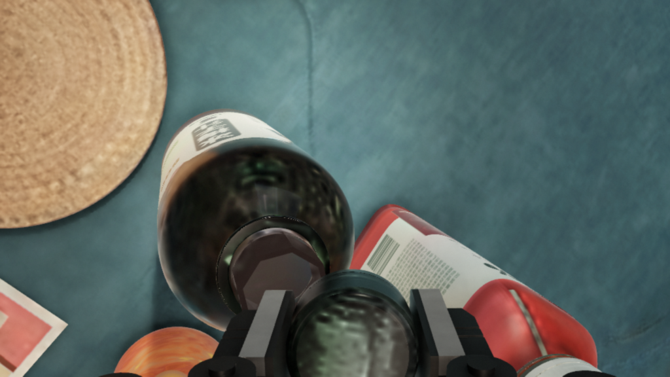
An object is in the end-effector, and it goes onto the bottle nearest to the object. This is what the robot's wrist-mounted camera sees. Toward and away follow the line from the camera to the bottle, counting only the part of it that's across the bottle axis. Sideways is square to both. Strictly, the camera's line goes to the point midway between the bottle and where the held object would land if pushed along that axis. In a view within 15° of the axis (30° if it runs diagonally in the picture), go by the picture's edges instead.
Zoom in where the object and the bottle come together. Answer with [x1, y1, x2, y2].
[140, 7, 510, 377]
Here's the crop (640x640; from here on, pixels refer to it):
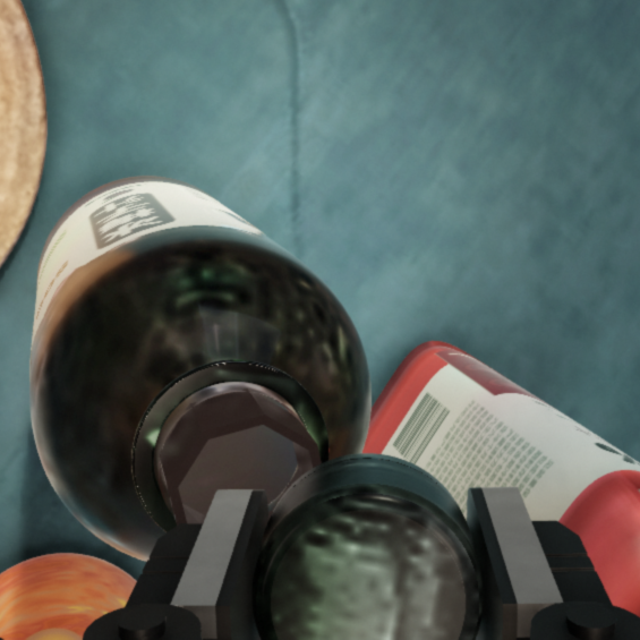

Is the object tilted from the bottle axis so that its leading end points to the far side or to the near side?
Far side

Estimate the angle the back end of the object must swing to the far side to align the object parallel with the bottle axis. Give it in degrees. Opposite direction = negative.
12

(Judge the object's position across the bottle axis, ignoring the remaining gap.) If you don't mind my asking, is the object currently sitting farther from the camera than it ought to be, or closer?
farther

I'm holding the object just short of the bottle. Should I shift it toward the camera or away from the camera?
I should shift it toward the camera.

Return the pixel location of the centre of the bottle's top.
(250, 494)

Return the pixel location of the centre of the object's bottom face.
(367, 554)

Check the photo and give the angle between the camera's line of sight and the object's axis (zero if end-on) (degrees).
19°

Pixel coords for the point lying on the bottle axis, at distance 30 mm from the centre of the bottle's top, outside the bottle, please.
(293, 582)

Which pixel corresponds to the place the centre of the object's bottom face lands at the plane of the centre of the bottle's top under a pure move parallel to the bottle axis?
(346, 524)

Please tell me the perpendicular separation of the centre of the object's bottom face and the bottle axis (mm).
16 mm
